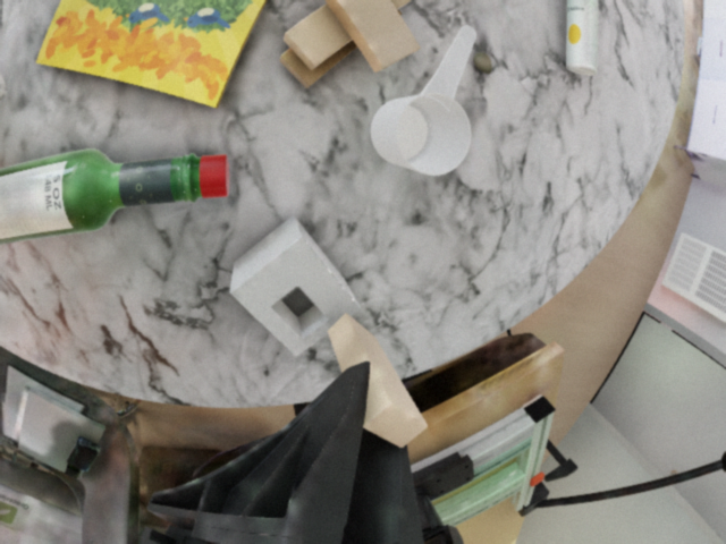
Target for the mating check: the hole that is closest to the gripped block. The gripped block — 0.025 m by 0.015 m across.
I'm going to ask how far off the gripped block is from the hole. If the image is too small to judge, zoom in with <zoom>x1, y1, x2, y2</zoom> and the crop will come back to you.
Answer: <zoom>190, 210, 460, 480</zoom>
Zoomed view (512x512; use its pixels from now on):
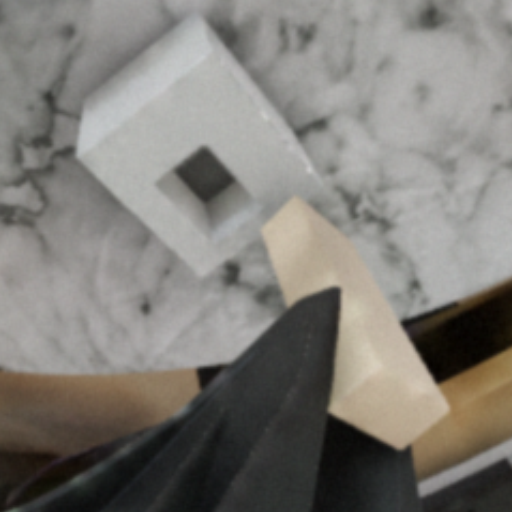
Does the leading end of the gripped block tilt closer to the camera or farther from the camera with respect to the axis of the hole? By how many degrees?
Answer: farther, 4°
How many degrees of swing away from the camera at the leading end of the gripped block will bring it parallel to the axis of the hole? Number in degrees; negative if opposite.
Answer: -4
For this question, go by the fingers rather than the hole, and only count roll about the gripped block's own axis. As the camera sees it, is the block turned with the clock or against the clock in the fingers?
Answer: against
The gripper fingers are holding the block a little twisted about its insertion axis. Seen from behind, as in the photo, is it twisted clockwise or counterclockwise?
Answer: Counterclockwise
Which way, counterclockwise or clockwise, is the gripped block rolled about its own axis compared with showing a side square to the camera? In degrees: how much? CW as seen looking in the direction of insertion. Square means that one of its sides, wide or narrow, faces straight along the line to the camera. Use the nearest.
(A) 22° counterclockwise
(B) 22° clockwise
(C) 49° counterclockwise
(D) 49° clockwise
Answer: A
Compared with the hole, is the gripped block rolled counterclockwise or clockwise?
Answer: counterclockwise
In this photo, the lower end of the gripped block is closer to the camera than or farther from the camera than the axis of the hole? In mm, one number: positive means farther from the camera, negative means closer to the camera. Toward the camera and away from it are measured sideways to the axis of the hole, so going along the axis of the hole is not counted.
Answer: 13.8
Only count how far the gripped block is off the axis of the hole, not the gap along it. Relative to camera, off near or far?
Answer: Far
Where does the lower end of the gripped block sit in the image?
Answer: [306, 234]
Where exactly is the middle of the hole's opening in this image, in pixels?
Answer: [209, 196]
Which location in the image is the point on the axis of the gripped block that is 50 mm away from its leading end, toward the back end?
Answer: [356, 338]
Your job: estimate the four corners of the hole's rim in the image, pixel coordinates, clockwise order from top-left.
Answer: [152, 183], [204, 143], [263, 208], [214, 244]
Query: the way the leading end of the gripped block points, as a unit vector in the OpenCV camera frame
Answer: [-0.26, -0.33, 0.91]
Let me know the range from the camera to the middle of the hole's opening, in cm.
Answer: 19.8 cm
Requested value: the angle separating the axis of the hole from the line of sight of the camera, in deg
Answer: 31°
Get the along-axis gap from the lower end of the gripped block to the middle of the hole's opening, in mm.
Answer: 16.4 mm
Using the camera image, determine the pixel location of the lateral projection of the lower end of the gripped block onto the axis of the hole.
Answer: [216, 225]
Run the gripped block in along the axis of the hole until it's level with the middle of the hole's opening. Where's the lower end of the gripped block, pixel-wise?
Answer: [293, 206]
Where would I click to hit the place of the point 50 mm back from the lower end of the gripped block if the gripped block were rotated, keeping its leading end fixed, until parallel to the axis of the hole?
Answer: [360, 348]
